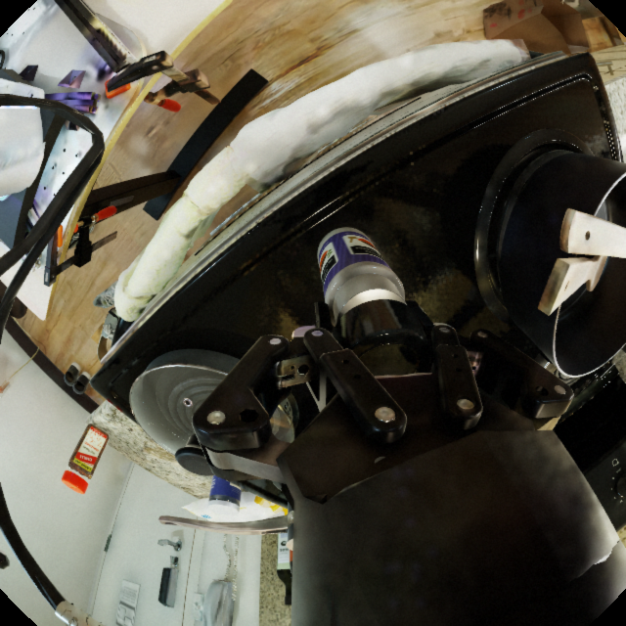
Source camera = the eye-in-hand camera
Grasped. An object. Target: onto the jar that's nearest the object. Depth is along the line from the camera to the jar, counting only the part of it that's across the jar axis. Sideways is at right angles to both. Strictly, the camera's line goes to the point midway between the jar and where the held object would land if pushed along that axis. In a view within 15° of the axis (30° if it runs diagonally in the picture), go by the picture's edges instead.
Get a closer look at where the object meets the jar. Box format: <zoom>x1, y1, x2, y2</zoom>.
<zoom>300, 250, 440, 390</zoom>
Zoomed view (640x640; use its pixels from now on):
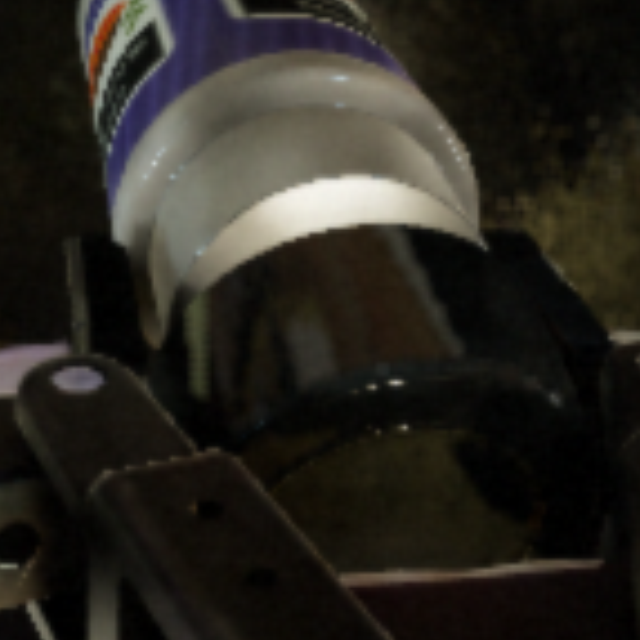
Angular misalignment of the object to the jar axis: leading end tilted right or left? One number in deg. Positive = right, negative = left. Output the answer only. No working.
3
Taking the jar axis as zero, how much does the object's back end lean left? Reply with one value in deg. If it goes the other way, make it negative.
3
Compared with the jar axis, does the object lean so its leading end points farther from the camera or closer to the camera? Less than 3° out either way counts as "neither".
closer
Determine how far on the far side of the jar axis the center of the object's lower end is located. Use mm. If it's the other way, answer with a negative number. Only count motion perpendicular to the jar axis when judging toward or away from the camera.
2.8
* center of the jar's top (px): (336, 328)
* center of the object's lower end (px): (349, 388)
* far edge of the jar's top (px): (382, 450)
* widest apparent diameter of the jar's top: 339 px
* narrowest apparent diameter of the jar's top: 276 px
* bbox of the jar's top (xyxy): [166, 173, 498, 463]
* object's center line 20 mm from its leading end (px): (387, 525)
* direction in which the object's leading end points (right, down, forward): [-0.03, -0.62, 0.78]
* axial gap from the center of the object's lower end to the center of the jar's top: 7.5 mm
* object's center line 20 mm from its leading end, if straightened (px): (393, 506)
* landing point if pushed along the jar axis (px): (334, 350)
